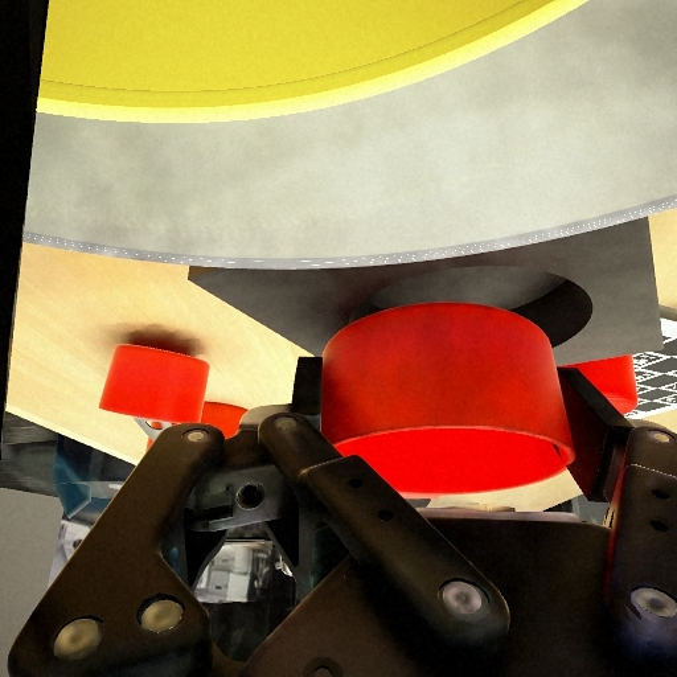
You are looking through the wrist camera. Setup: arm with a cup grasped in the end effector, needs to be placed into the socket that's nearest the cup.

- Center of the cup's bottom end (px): (432, 356)
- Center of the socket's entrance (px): (465, 327)
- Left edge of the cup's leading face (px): (326, 363)
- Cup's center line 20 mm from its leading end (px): (436, 416)
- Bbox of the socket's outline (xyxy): [348, 265, 592, 368]
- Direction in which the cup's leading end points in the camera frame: [0.03, -0.88, 0.47]
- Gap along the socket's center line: 11 mm
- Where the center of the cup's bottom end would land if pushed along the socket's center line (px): (430, 324)
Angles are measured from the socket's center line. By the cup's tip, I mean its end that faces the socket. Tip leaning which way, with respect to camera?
Away from the camera.
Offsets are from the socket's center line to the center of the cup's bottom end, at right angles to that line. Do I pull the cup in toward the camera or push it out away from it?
Push it out away from the camera, 4 mm.
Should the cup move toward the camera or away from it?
away
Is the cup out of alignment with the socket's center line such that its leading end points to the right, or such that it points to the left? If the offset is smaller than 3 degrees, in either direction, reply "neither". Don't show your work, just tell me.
neither
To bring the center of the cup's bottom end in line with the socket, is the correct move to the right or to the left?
Right
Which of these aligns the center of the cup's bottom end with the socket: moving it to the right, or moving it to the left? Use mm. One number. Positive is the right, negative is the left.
11
